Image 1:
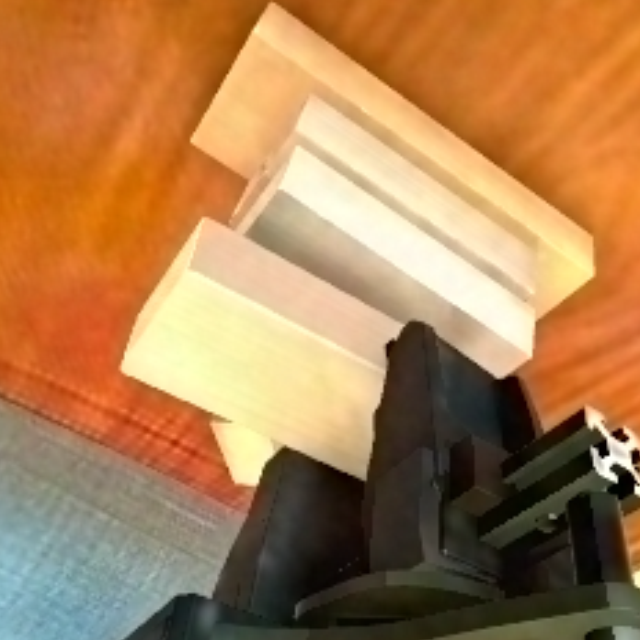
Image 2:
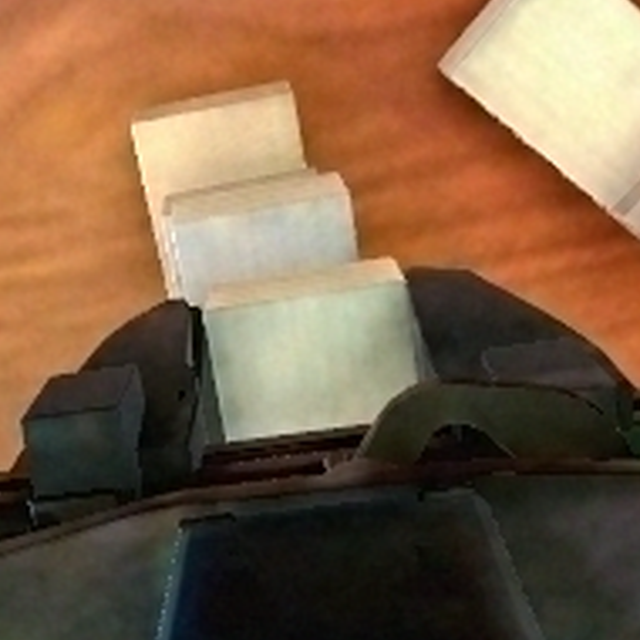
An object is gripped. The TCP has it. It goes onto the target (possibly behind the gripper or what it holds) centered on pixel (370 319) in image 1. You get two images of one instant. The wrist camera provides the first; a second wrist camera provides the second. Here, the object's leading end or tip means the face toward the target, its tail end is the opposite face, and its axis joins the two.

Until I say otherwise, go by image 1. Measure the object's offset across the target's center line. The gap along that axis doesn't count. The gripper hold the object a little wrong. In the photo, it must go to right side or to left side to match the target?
Right side
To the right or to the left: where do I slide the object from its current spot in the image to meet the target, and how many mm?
To the right, 10.0 mm
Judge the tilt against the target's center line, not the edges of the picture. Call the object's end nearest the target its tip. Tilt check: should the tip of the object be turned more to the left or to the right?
right
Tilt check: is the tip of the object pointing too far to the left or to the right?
left
